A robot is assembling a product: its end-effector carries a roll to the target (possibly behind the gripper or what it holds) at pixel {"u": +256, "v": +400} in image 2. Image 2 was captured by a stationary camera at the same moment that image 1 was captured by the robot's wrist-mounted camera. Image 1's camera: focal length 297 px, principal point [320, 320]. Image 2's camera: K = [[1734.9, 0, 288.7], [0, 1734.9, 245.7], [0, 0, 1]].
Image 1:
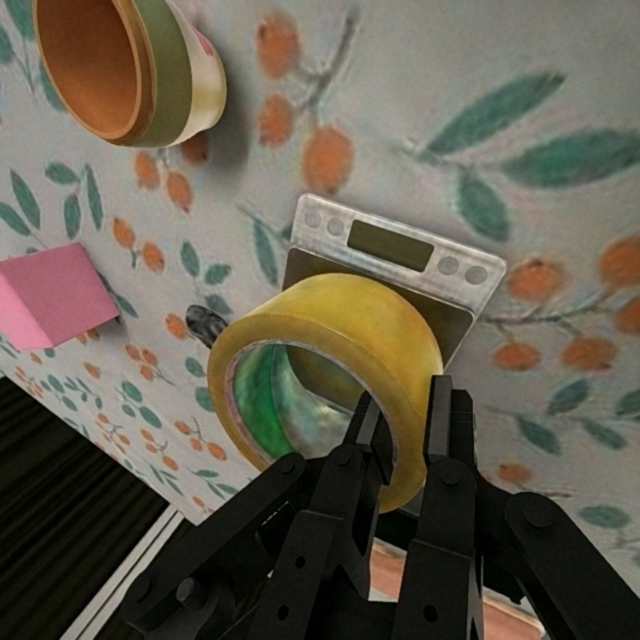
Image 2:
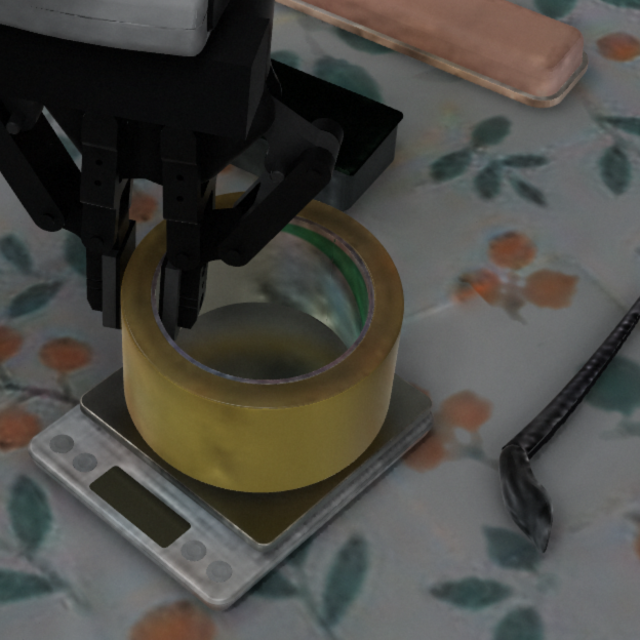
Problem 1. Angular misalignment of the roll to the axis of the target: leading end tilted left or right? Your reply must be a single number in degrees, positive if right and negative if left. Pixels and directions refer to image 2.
-0.8

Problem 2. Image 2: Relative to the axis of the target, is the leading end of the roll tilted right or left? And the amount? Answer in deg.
0.8° left

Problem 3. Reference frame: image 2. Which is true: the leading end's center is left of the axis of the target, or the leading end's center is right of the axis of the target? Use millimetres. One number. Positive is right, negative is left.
+0.2

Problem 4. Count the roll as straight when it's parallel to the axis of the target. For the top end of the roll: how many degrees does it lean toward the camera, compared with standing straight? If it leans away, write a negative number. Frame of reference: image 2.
+4.6°

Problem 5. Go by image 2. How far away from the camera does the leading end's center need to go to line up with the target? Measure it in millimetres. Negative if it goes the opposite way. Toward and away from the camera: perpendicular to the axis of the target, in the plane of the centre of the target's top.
-0.5

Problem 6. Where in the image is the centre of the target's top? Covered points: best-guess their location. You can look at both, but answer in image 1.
[351, 349]

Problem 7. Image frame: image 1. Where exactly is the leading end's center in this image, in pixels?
[345, 361]

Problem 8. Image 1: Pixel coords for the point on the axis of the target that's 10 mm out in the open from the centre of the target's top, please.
[345, 359]

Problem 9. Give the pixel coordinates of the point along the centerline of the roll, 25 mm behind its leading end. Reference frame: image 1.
[327, 387]

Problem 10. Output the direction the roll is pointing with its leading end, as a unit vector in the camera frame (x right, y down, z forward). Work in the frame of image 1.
[0.42, -0.40, 0.81]

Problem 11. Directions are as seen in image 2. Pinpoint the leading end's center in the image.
[257, 380]

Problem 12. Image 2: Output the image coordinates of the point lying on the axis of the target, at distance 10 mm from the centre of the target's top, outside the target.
[256, 383]

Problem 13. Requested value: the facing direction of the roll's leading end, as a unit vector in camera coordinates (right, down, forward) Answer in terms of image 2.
[-0.05, 0.66, 0.75]

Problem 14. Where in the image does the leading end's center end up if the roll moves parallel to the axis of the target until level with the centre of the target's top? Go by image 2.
[256, 399]

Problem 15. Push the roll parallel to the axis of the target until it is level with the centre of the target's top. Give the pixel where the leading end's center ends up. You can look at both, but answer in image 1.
[351, 350]
